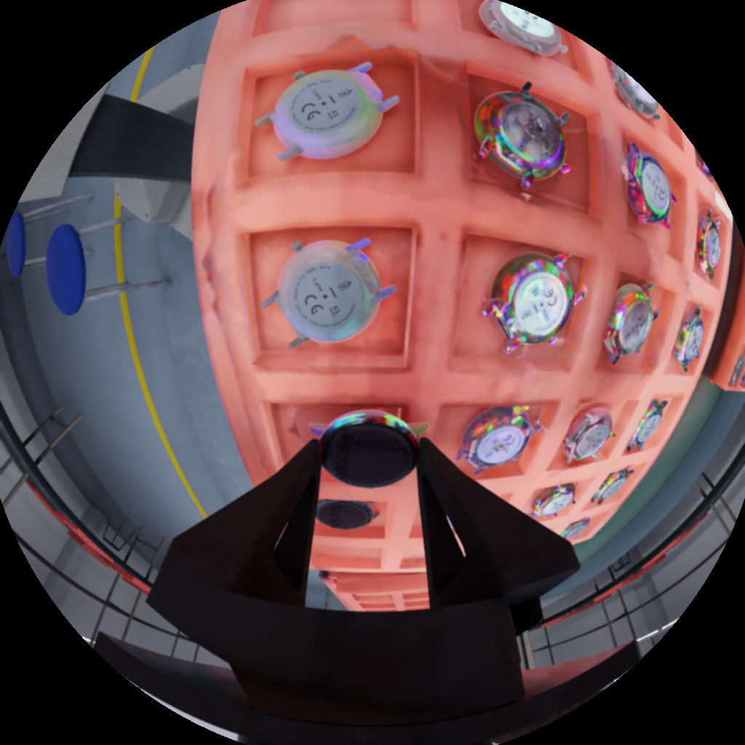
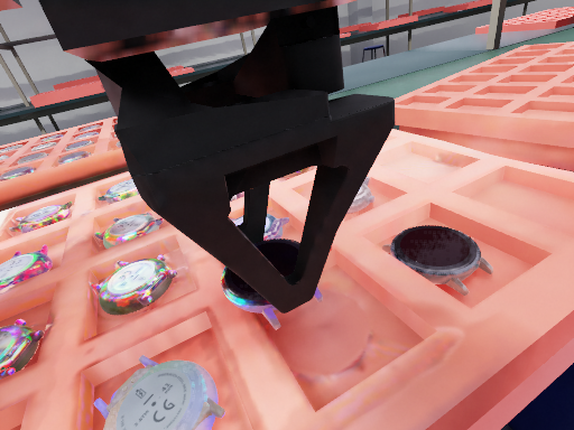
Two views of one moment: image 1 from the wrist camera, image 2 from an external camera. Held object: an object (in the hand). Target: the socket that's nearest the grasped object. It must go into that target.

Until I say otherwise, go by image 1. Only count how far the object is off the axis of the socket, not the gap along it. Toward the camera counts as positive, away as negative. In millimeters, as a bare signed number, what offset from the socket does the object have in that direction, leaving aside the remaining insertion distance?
18.7

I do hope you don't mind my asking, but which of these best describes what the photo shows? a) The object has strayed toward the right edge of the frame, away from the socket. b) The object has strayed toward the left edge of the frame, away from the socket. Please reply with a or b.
a

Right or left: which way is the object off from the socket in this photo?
It's off to the right.
